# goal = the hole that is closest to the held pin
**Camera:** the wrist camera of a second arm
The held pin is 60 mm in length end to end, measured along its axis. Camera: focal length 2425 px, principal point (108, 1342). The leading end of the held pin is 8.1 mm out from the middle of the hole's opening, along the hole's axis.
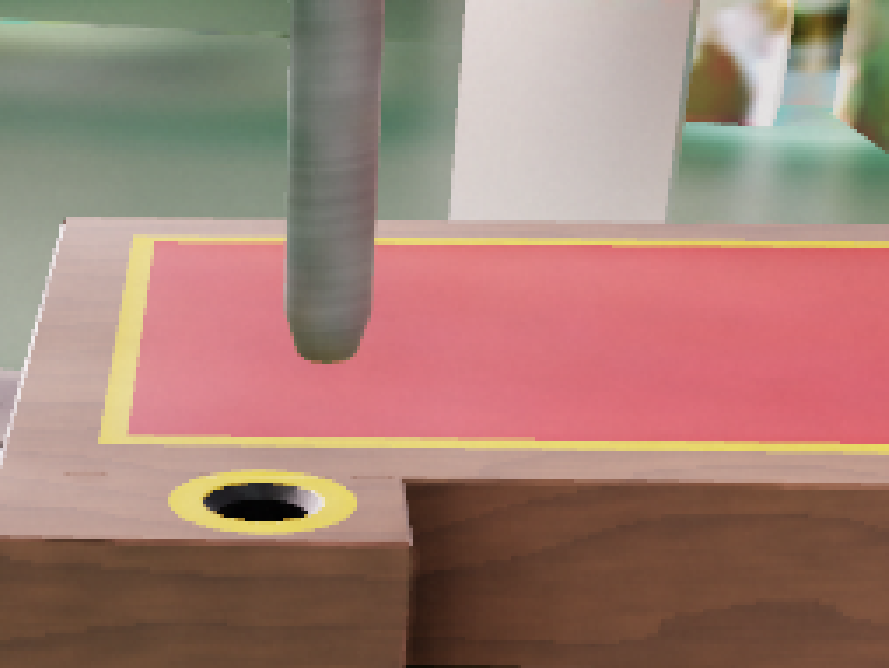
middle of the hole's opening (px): (262, 501)
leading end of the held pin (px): (327, 355)
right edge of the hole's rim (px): (315, 502)
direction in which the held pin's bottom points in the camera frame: [0.03, 0.78, 0.62]
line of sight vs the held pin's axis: 73 degrees
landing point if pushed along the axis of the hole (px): (321, 475)

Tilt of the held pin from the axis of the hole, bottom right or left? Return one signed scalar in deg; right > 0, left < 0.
+1

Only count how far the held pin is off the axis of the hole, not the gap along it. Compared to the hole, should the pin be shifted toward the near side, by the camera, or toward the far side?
Toward the near side, 5.7 mm.

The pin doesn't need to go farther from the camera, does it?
No, it doesn't.
